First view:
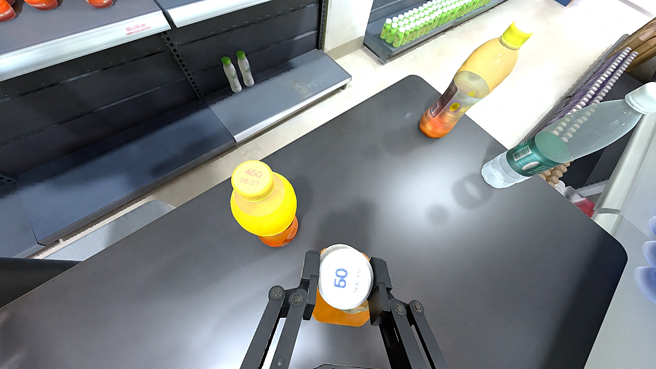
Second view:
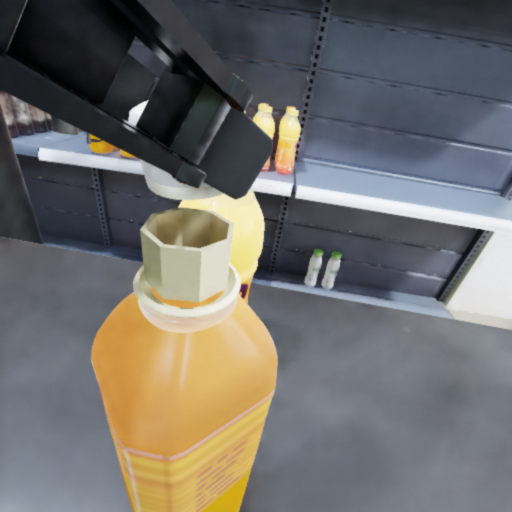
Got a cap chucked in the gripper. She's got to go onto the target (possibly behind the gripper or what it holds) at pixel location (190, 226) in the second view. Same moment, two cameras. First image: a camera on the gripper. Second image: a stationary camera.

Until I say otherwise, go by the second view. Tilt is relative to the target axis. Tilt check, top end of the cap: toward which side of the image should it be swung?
Right
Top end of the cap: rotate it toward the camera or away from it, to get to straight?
Away
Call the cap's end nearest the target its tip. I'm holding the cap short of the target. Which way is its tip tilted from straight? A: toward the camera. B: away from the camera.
B
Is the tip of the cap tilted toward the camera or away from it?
away
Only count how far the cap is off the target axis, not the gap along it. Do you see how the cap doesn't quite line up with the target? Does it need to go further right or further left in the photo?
It needs to go further left.
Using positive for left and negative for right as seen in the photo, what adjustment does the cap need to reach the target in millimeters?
+2.3 mm
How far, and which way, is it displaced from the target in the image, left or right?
2.3 mm right
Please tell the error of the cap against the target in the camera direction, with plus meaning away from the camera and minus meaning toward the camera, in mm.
+17.9 mm
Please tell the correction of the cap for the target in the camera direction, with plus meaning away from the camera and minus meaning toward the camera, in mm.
-17.9 mm
